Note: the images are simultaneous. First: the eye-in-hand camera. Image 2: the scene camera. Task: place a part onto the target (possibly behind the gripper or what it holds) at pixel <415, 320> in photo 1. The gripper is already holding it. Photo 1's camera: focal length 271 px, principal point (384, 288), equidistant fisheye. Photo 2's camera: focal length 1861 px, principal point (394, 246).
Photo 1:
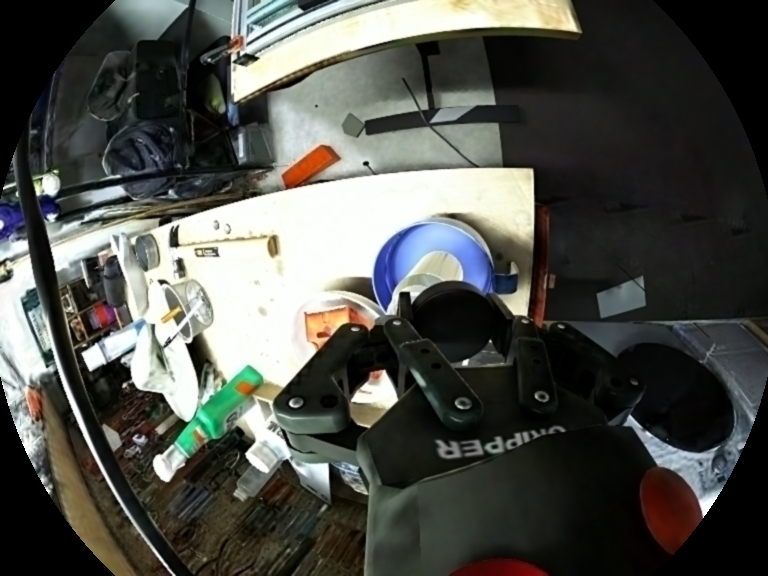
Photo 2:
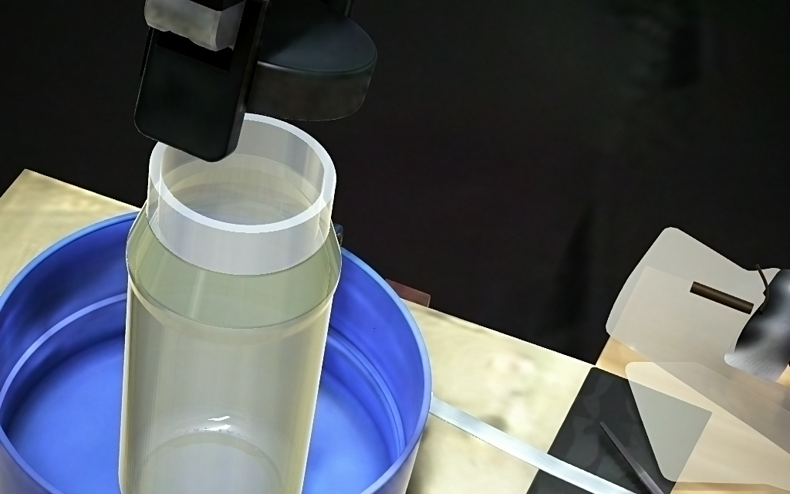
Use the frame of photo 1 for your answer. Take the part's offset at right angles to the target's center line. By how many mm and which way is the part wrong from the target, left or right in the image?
19.2 mm right

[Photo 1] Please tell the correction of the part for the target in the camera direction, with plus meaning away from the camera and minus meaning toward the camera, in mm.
+15.3 mm

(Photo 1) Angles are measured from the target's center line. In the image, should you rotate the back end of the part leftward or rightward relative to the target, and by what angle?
Leftward, 17°

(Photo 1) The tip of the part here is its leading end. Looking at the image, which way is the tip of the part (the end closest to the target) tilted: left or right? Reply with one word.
left
